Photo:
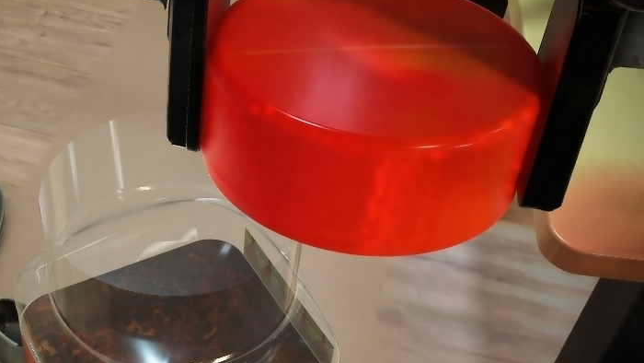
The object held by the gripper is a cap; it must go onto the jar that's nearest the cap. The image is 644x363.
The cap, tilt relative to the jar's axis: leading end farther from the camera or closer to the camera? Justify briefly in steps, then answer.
Leading end at (357, 155)
20 mm back along its center line: (376, 58)
If it were straight, that would be at (375, 64)
The difference has a component of 6.7 px farther from the camera
At about 3.65 px/mm, that's 6.7 / 3.65 = 1.8 mm
Its top leans asin(1.8 / 20) = 5° that way, so its leading end points closer to the camera
Answer: Closer
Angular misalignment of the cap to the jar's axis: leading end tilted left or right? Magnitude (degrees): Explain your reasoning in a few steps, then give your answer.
Leading end at (357, 155)
20 mm back along its center line: (376, 58)
If it were straight, that would be at (375, 64)
The difference has a component of 0.6 px right
At about 6.11 px/mm, that's 0.6 / 6.11 = 0.1 mm
Its top leans asin(0.1 / 20) = 0° that way
Answer: 0°
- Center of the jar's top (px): (173, 193)
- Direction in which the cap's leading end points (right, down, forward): [-0.03, 0.74, 0.67]
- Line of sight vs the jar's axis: 46°
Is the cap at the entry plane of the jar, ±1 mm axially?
No
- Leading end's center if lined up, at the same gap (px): (174, 148)
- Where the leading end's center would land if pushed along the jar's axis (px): (347, 200)
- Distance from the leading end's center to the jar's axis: 32.8 mm
